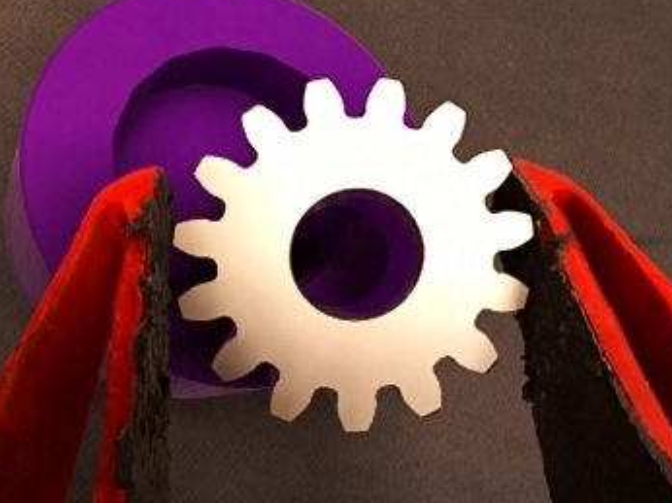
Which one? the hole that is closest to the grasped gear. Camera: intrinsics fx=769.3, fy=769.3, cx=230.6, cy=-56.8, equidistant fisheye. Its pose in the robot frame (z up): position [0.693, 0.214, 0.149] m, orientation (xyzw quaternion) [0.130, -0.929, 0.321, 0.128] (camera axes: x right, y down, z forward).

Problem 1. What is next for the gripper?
Swing the grasped gear's rear end 21 degrees to the right and 13 degrees toward the top of the picture, pivoting on its leading end. Move the grasped gear 10.4 mm to the left and 16.9 mm toward the top of the picture. Then guide it straight in.
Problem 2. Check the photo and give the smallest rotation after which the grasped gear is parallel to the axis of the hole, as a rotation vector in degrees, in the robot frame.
[16, -19, 0]
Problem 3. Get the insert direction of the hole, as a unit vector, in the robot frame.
[0.00, 0.00, -1.00]
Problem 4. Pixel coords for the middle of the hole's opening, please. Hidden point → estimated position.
x=244, y=165
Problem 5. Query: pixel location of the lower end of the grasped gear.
x=337, y=256
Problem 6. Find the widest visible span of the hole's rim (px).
263 px
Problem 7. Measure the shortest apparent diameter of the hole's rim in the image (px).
234 px
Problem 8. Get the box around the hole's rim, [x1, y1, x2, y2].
[113, 46, 362, 295]
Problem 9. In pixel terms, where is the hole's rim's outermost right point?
x=364, y=177
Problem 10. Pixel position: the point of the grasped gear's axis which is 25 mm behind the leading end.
x=356, y=254
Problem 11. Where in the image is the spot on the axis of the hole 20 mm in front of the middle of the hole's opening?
x=293, y=119
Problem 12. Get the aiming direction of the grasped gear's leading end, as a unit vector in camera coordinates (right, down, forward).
[0.05, 0.40, 0.91]
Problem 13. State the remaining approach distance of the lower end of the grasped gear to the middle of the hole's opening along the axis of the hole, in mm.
10.5 mm
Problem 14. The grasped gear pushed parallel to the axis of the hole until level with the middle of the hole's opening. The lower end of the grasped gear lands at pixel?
x=307, y=271
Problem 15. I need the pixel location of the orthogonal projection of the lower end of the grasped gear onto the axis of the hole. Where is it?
x=268, y=142
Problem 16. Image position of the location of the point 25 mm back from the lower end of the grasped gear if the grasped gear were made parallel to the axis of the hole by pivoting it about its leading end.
x=429, y=207
